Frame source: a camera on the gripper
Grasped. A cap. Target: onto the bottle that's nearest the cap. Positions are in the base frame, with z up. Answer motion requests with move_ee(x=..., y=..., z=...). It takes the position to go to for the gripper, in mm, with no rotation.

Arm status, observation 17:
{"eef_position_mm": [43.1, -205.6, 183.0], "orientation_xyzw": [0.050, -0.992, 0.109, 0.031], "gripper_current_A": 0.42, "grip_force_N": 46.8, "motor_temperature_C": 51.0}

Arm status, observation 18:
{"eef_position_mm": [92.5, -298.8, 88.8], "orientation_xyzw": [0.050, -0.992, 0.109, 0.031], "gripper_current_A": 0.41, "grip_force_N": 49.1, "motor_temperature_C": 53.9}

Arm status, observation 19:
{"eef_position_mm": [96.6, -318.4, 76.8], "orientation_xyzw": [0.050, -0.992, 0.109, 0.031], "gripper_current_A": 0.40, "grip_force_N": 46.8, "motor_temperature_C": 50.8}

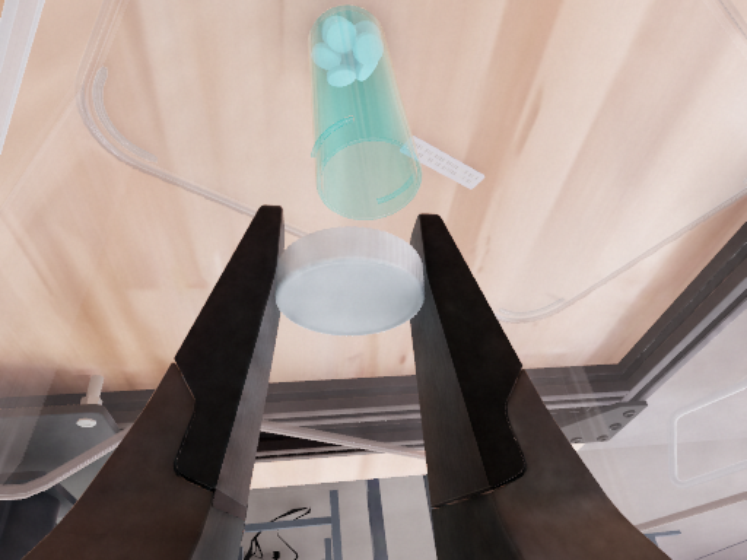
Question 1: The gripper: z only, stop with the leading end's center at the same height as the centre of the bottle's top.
move_ee(x=96.6, y=-318.4, z=52.2)
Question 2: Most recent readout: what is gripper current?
0.40 A
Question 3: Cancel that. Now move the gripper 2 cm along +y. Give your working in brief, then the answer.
Now at [96.6, -318.4, 76.8]
Move by [0.0, 20.0, 0.0]
x: 96.6 + 0.0 = 96.6
y: -318.4 + 20.0 = -298.4
z: 76.8 + 0.0 = 76.8
Final answer: move_ee(x=96.6, y=-298.4, z=76.8)
